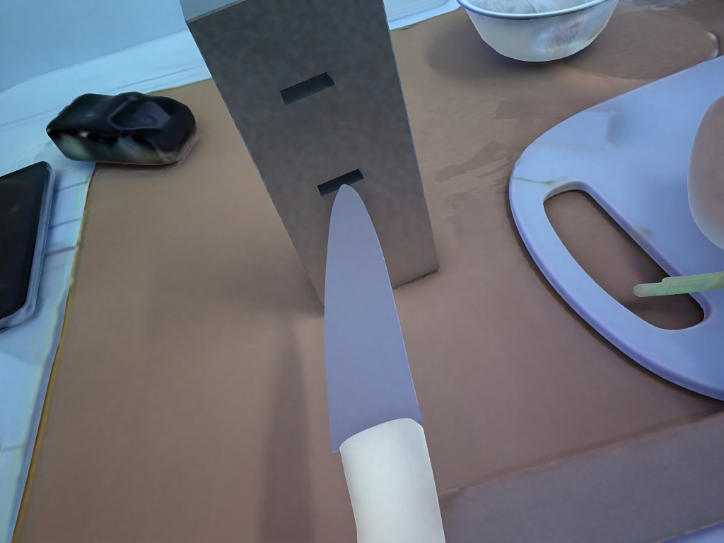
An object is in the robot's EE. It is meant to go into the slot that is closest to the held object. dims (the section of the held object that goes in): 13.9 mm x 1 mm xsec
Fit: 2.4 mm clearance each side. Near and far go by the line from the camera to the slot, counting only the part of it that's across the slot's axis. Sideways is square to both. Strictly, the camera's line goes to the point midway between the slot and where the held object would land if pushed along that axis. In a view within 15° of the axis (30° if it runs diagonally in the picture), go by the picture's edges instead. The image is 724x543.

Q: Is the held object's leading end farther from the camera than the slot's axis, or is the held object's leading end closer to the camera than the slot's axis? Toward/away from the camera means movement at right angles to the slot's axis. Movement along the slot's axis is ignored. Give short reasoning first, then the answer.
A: Leading end at (343, 185), slot at (341, 182)
Gap along the axis ≈ 15.6 mm
Pushed straight in, it lands at (331, 163)
Its miss has a component of 21.2 px closer to the camera
Scale that way ≈ 2.12 px/mm
Offset = 21.2 / 2.12 = 10.0 mm
So: Closer

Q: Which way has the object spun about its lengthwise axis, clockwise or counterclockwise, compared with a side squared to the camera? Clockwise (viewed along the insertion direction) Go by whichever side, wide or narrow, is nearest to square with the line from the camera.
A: Counterclockwise

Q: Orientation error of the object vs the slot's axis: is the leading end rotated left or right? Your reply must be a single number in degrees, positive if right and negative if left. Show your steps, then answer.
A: Leading end at (343, 185)
50 mm back along its center line: (356, 280)
If it were straight, that would be at (391, 274)
The difference has a component of 33.7 px left
At about 3.35 px/mm, that's 33.7 / 3.35 = 10.1 mm
Its back end leans asin(10.1 / 50) = 12° that way, so its leading end points right
So: 12

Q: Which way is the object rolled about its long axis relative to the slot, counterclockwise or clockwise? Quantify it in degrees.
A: Counterclockwise, 9°

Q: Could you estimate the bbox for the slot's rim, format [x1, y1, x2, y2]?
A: [317, 167, 364, 196]

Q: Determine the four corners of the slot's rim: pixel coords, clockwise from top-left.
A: (317, 185), (360, 167), (364, 178), (321, 196)

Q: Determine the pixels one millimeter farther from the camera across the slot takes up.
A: 2.0

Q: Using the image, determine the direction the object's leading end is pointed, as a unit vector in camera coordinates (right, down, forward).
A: [-0.10, -0.68, 0.72]
